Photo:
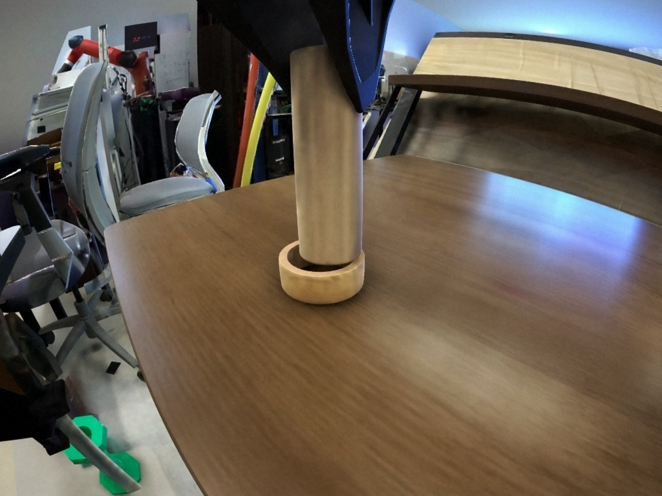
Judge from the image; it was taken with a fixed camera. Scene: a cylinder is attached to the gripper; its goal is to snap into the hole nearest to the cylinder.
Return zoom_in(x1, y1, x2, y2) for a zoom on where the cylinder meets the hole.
zoom_in(140, 0, 510, 370)
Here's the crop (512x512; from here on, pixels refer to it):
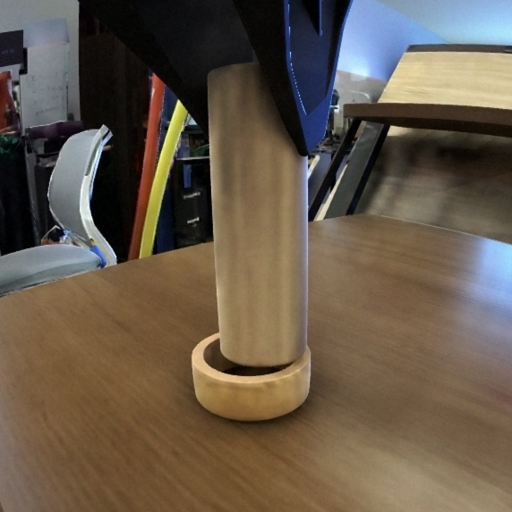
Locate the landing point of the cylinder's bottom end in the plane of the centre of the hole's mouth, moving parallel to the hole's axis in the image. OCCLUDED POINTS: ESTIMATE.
(263, 351)
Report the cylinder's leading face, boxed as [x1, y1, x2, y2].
[220, 331, 306, 367]
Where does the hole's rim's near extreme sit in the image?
(250, 376)
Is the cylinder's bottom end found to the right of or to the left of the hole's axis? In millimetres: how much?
Right, 4 mm
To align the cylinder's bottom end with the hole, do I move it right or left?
Left
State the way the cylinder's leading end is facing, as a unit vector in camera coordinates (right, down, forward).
[0.03, 0.91, 0.41]
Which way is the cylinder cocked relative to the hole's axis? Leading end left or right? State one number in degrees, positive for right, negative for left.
1
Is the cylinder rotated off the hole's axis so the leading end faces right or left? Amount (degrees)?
Right, 1 degree
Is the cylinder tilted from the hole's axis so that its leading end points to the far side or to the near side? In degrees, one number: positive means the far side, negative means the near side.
-3
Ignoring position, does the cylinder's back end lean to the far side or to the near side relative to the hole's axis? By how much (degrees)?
Far side, 3 degrees
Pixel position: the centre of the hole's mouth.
(250, 351)
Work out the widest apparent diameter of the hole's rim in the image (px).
96 px
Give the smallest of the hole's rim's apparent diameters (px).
44 px
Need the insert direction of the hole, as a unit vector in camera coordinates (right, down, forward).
[0.02, 0.89, 0.45]
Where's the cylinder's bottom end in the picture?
(263, 348)
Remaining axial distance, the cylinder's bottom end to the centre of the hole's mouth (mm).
1 mm
